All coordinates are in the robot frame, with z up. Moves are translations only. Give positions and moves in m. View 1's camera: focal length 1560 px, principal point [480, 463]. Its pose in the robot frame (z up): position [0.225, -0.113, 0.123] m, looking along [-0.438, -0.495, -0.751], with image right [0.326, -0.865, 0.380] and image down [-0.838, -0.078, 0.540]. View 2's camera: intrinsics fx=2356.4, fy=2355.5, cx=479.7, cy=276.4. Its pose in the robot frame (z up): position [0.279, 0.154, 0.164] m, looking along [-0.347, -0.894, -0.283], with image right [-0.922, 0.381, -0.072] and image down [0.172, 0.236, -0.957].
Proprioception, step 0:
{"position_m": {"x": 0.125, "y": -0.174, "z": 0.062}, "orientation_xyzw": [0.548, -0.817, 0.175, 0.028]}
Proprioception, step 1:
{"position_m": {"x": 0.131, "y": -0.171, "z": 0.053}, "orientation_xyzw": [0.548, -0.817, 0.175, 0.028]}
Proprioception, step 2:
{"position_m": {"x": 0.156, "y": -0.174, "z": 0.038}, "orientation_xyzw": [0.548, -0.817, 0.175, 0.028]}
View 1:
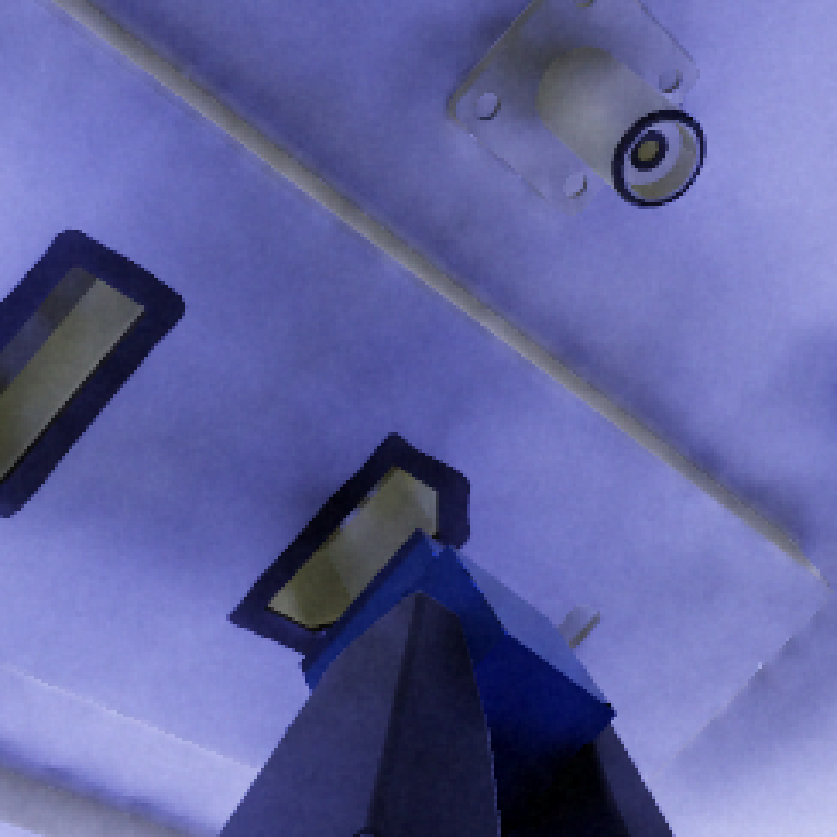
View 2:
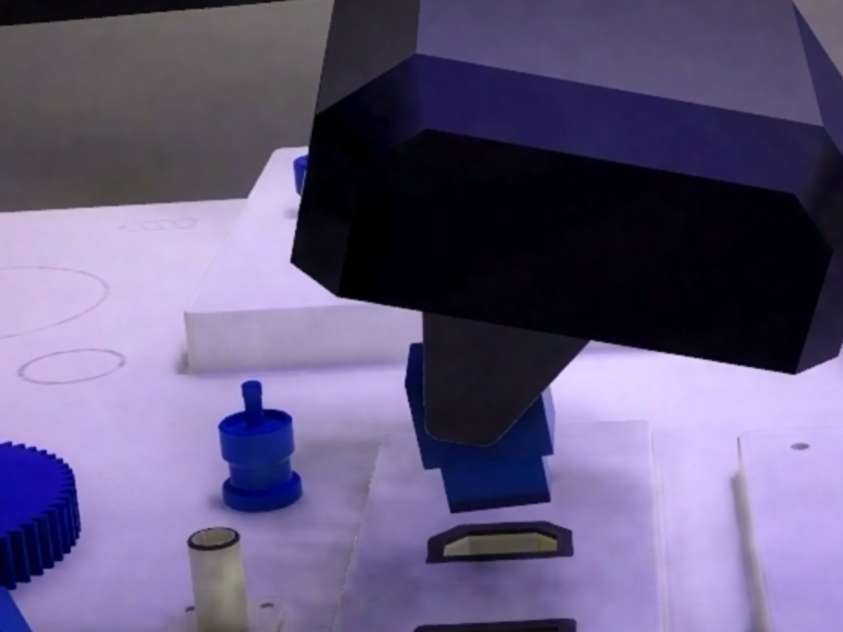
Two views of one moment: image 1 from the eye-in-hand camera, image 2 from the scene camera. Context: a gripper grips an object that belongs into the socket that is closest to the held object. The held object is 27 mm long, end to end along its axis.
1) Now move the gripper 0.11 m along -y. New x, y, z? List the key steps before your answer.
Now at {"x": 0.156, "y": -0.174, "z": 0.038}
Move by {"x": 0.000, "y": -0.110, "z": 0.000}
x: 0.156 + 0.000 = 0.156
y: -0.174 - 0.110 = -0.284
z: 0.038 + 0.000 = 0.038
Final answer: {"x": 0.156, "y": -0.284, "z": 0.038}
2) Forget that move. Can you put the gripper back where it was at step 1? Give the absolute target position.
{"x": 0.131, "y": -0.171, "z": 0.053}
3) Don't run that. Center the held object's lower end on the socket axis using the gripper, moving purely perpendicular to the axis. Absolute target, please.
{"x": 0.157, "y": -0.174, "z": 0.038}
